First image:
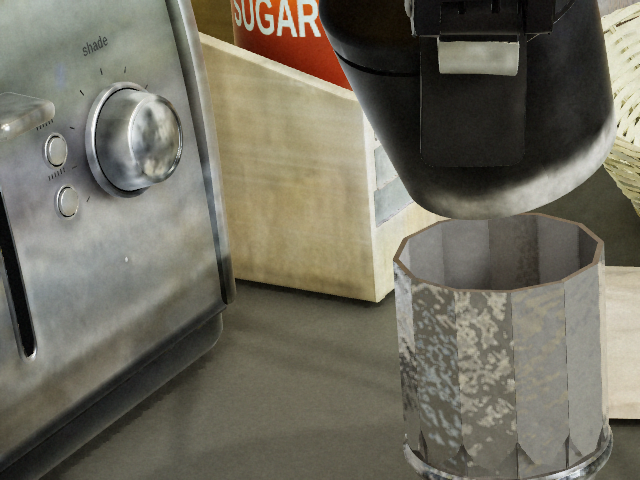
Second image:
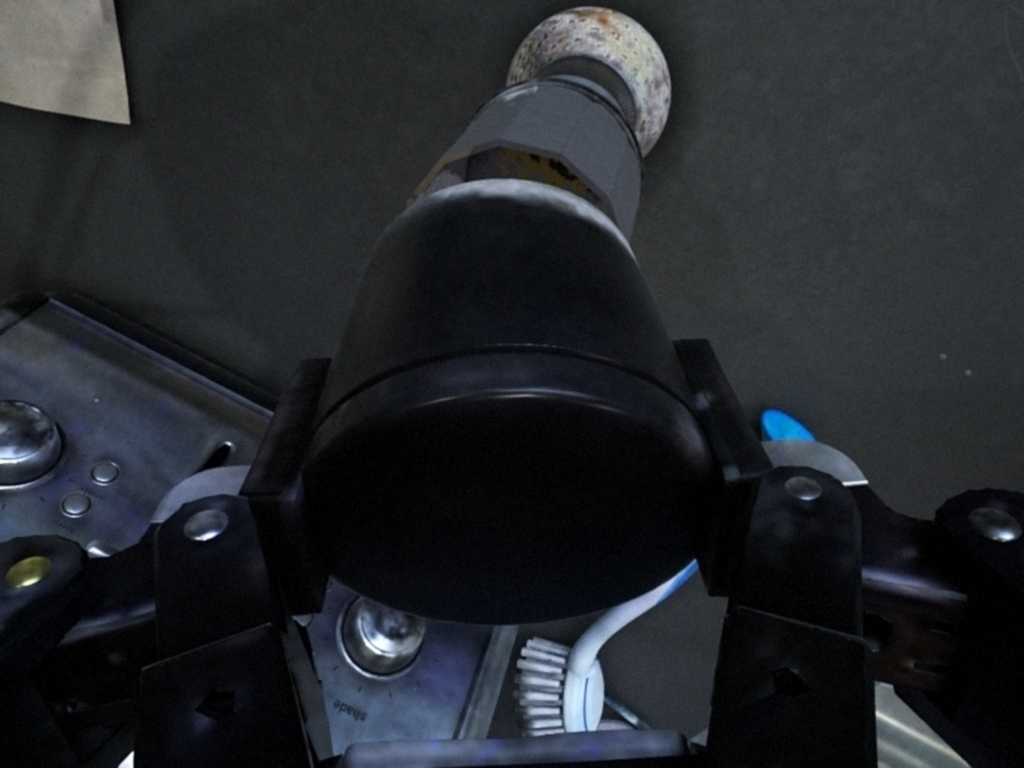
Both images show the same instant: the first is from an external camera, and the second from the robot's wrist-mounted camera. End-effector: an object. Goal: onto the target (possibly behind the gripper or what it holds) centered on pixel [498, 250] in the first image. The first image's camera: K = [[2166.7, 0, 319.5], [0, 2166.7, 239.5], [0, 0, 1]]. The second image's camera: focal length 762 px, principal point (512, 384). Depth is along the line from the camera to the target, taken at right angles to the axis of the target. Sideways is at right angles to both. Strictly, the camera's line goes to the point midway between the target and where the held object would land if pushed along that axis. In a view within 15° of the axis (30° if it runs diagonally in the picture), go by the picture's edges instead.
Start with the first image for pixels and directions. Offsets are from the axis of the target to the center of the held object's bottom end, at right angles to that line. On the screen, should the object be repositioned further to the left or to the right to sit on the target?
It should be repositioned further to the left.
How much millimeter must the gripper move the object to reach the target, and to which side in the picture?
3.7 mm to the left
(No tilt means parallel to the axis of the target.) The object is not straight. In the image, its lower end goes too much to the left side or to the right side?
right
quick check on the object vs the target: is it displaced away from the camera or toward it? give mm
toward the camera, 3.6 mm
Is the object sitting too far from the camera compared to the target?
No
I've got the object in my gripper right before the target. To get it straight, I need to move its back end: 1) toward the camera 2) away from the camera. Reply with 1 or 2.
2
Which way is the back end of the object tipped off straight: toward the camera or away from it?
The back end is tipped toward the camera.
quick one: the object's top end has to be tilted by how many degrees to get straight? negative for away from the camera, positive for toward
-13°
